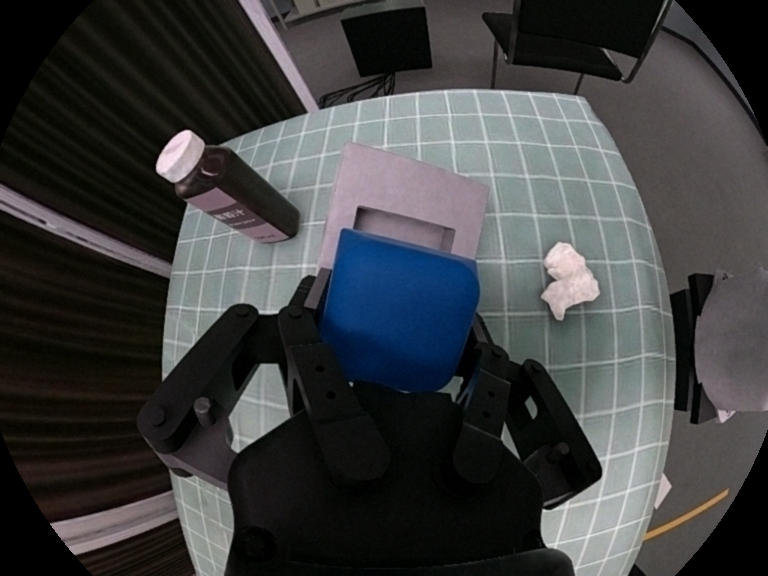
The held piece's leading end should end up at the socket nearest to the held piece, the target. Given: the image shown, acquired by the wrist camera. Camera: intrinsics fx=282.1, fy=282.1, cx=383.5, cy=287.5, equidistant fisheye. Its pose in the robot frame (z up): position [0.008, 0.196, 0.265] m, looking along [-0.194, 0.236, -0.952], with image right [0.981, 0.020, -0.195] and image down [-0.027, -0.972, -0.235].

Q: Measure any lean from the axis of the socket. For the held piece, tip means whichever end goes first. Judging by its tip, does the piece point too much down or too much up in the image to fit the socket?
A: down
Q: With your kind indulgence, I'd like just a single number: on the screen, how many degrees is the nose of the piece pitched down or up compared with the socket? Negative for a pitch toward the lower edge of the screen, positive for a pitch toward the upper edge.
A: -2°
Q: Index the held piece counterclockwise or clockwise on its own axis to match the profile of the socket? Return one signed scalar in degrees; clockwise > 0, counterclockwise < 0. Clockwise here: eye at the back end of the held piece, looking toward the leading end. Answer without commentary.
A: -1
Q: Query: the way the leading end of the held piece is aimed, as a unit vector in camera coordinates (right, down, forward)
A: [-0.07, -0.20, 0.98]
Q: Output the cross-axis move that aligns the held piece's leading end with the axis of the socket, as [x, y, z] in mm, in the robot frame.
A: [11.8, 11.4, -0.2]
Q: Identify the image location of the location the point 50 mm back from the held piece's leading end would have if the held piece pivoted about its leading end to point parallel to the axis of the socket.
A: (423, 324)
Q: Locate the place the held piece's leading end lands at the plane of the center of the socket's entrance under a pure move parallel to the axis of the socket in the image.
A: (380, 287)
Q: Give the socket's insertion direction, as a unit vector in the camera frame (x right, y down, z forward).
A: [-0.27, -0.23, 0.94]
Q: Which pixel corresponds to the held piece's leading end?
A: (388, 294)
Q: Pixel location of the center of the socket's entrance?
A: (398, 269)
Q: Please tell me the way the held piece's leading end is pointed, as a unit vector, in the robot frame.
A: [-0.25, 0.43, -0.87]
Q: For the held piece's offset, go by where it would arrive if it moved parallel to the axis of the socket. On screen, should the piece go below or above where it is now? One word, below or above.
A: above
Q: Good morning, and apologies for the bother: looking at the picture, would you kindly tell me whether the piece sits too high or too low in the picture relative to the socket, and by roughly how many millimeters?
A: Too low, by 11 mm
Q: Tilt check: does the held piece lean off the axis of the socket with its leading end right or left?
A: Right
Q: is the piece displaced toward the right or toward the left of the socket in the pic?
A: toward the left
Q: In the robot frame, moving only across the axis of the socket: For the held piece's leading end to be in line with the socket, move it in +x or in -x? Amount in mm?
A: +x, 12 mm
